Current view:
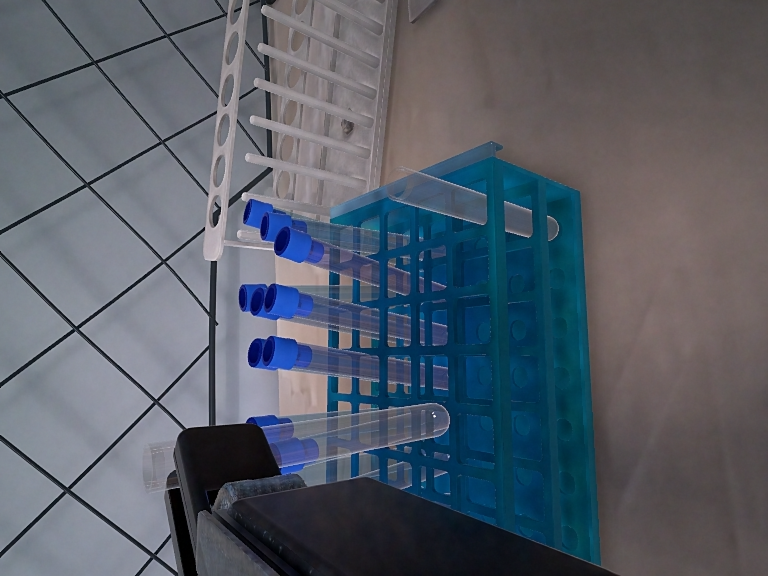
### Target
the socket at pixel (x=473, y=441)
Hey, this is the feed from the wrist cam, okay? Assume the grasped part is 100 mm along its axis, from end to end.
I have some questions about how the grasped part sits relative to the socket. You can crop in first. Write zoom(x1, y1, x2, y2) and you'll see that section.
zoom(290, 320, 520, 550)
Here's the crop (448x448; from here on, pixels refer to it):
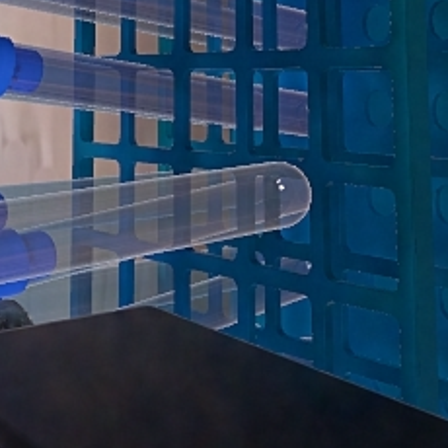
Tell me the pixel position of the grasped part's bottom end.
(302, 190)
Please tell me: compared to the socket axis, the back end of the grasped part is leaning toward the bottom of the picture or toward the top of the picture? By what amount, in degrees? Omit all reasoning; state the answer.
down, 2 degrees
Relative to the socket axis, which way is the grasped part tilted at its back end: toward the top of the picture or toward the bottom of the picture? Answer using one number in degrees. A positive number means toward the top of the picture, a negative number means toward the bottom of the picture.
-2
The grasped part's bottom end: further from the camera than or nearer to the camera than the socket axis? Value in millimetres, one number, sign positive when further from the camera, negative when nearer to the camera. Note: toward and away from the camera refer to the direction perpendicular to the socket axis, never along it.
0.3
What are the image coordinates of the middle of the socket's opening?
(358, 235)
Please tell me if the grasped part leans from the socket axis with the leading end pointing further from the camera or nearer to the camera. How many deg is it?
nearer, 3 degrees
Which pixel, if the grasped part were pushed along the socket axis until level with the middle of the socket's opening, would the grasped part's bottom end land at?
(348, 185)
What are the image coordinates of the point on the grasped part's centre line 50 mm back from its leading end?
(69, 230)
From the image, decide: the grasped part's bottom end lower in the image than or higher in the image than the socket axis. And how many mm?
higher, 9.4 mm
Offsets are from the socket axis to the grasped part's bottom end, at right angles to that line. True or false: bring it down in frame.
True
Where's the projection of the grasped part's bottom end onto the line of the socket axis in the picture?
(311, 243)
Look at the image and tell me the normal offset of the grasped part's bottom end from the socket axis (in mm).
9.4 mm
